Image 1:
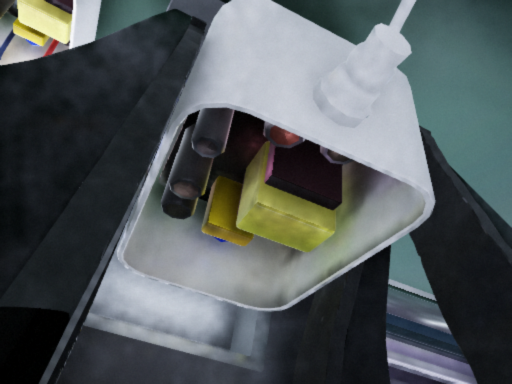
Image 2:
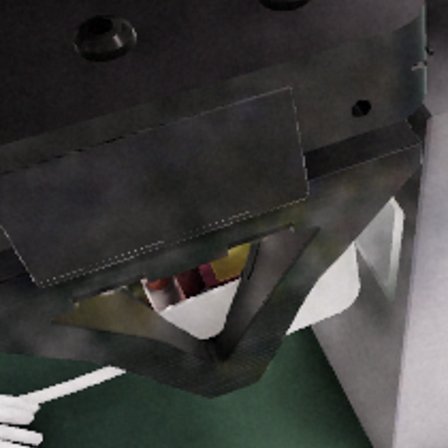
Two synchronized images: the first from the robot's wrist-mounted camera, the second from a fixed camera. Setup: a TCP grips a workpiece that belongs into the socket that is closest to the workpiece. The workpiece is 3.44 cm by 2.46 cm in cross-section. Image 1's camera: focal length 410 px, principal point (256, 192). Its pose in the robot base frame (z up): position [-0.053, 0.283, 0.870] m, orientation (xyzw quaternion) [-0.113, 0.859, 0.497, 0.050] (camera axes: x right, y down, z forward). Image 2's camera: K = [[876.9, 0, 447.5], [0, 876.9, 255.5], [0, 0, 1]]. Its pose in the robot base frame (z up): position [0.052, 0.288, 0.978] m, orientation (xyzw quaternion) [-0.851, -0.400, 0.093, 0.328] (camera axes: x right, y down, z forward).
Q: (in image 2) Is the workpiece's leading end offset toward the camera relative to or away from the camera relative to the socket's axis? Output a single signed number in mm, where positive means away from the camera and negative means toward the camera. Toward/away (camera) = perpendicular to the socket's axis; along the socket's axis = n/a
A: +7.0
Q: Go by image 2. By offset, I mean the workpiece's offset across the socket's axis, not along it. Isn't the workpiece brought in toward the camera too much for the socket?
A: No
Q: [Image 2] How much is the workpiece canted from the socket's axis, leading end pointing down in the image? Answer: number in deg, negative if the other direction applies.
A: -4
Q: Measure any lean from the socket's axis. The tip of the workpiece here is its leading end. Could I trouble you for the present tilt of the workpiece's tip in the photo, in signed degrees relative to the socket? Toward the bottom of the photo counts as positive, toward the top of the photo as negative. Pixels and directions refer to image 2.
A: -4°
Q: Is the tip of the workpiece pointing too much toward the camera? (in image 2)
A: Yes
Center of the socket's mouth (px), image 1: (185, 272)
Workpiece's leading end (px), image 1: (209, 241)
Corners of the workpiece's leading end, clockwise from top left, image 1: (160, 174), (274, 217), (262, 313), (126, 272)
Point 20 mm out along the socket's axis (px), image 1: (212, 243)
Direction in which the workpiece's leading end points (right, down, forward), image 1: [-0.42, 0.51, 0.75]
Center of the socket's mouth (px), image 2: (355, 194)
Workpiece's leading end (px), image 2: (336, 213)
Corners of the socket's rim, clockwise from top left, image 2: (321, 95), (395, 210), (388, 293), (322, 182)
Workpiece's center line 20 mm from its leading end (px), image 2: (247, 247)
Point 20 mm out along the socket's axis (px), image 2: (263, 222)
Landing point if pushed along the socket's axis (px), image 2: (349, 209)
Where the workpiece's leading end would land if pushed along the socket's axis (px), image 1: (205, 245)
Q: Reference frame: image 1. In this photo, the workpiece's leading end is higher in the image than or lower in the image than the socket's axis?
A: Higher
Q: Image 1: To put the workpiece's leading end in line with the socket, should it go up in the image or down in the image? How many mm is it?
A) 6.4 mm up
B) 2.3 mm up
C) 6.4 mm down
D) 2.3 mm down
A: C
